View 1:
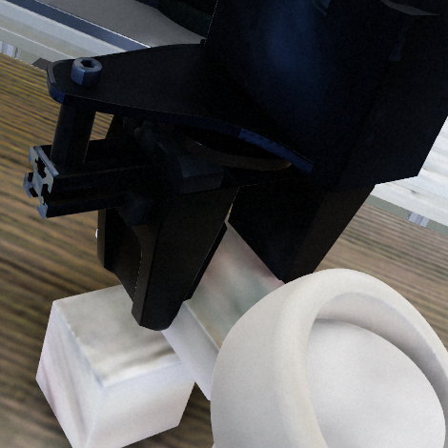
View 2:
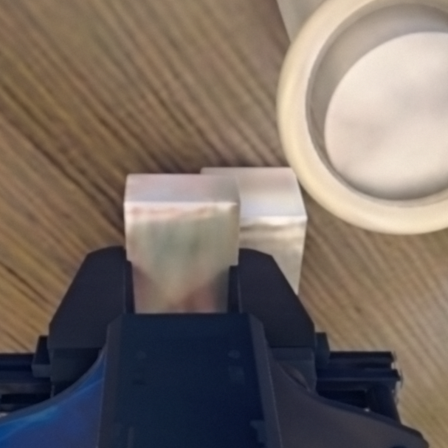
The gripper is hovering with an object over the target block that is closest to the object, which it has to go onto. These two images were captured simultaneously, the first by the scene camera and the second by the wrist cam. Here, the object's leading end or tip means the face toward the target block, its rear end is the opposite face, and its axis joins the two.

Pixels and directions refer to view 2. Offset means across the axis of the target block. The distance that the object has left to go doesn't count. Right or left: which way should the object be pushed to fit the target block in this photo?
It should be pushed to the right.

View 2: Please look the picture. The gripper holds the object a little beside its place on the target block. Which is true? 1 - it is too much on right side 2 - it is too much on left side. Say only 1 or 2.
2

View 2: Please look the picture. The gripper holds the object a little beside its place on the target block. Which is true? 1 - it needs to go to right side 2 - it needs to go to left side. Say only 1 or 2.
1
